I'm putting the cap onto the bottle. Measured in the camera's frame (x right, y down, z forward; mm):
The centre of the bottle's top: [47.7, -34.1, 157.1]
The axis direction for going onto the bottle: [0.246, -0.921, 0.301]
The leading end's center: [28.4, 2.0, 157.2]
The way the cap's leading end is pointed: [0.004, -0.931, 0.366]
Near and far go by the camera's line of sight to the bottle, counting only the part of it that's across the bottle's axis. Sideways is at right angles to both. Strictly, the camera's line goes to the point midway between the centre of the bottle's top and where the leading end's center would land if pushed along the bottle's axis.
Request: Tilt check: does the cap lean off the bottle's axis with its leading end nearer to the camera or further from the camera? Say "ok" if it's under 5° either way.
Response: ok
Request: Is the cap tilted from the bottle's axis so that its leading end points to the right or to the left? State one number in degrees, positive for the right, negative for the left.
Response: -14
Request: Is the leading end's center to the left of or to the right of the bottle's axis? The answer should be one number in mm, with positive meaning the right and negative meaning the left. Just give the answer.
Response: -11.8
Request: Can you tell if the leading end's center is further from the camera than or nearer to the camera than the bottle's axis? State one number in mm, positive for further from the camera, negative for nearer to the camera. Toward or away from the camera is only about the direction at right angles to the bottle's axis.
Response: 9.7
